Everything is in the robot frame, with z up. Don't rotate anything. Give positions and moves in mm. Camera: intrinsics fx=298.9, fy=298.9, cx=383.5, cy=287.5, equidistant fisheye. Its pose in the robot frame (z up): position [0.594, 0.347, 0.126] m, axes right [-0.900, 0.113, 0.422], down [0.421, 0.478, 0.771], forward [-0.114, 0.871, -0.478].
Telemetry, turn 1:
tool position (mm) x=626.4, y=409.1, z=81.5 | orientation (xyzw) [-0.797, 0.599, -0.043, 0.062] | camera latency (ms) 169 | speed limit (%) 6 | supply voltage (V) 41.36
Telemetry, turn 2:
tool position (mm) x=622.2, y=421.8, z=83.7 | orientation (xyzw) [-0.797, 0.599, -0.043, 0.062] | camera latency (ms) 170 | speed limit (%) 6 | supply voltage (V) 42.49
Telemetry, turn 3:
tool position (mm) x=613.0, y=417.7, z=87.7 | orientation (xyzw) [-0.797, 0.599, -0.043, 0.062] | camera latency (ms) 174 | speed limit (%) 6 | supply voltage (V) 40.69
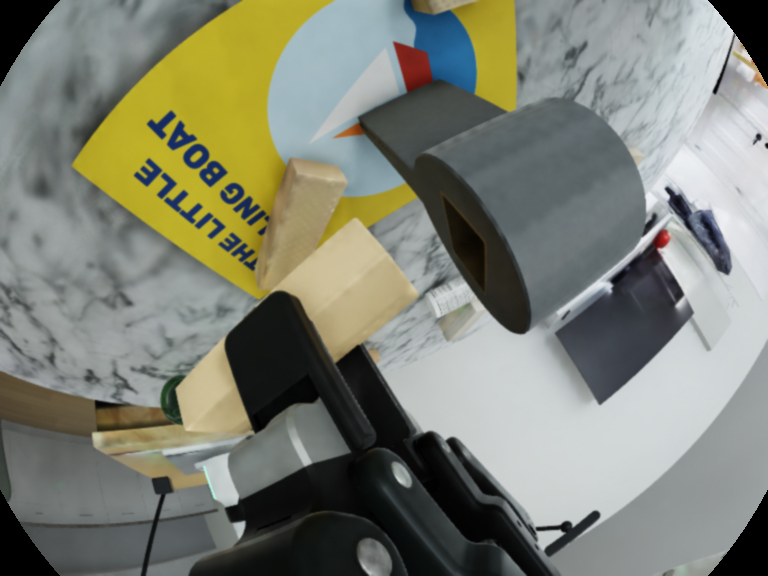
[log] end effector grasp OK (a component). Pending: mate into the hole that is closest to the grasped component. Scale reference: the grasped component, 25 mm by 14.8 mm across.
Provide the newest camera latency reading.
174 ms
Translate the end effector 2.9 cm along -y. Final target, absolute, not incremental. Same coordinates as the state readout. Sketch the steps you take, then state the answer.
Now at x=613.0, y=417.7, z=87.7
Move by x=0.0, y=-29.0, z=0.0
x: 613.0 + 0.0 = 613.0
y: 417.7 - 29.0 = 388.7
z: 87.7 + 0.0 = 87.7
=> x=613.0, y=388.7, z=87.7
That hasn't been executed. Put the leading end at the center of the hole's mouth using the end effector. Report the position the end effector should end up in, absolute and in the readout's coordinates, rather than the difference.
x=592.1, y=422.4, z=91.4
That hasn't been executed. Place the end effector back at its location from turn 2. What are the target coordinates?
x=622.2, y=421.8, z=83.7
